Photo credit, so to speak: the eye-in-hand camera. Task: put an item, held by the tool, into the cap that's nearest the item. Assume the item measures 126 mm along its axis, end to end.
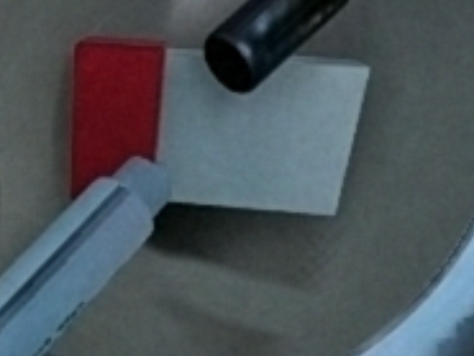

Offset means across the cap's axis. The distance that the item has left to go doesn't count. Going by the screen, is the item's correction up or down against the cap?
The correction is up on the screen.
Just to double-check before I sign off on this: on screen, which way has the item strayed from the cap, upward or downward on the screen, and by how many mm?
Downward, 6 mm
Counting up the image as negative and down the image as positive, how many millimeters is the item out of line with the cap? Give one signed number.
+6 mm
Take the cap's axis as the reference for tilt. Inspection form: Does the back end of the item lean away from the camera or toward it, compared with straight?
The back end leans 11.5° toward the camera.
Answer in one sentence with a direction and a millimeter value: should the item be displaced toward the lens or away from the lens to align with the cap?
It should be displaced 2 mm away from the lens.
